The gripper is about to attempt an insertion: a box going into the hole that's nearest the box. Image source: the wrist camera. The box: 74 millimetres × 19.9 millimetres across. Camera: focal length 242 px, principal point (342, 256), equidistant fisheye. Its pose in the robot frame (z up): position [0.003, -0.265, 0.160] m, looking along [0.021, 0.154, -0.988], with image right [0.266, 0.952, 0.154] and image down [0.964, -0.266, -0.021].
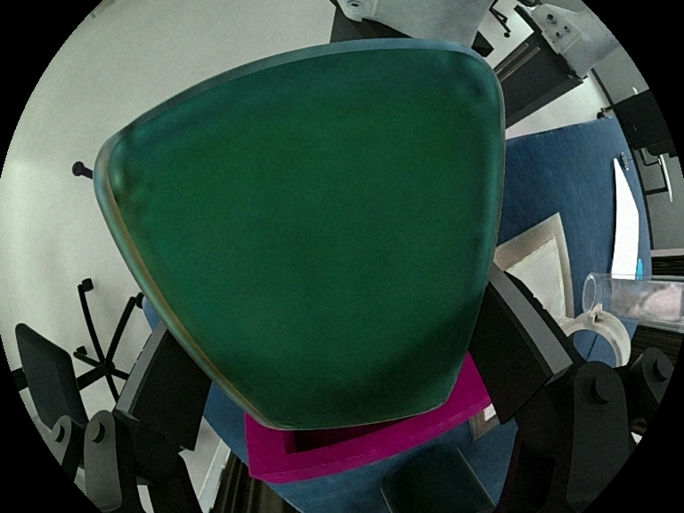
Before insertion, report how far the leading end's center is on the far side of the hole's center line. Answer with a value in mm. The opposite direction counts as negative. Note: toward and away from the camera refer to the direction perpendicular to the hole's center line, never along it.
-2.2
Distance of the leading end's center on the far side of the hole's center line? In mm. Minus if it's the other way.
-2.2
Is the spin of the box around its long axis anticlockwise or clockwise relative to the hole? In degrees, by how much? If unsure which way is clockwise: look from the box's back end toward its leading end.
Clockwise, 12 deg
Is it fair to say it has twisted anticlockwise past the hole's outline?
No
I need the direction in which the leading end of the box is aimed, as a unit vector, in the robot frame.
[0.86, 0.01, -0.50]
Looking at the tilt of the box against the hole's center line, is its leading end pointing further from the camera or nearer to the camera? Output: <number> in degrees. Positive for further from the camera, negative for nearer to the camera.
-1
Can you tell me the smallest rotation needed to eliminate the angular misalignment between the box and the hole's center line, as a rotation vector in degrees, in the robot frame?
[0, 1, -1]
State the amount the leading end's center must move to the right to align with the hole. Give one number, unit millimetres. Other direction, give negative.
-0.1
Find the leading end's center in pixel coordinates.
(352, 405)
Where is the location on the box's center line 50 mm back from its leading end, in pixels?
(327, 332)
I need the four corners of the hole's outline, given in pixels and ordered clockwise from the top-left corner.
(279, 416), (416, 374), (435, 406), (285, 454)
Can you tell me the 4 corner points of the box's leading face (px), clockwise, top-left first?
(279, 391), (422, 372), (434, 410), (276, 430)
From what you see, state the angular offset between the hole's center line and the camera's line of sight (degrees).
20 deg
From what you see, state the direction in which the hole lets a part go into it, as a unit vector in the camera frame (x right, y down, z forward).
[0.15, 0.84, 0.53]
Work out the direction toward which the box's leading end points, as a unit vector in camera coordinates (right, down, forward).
[0.16, 0.84, 0.52]
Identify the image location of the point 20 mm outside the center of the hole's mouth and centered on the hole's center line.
(350, 402)
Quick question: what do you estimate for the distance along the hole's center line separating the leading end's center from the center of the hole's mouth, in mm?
21.1 mm
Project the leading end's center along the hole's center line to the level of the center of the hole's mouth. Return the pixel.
(357, 420)
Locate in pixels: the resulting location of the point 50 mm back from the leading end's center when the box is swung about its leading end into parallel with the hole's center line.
(329, 333)
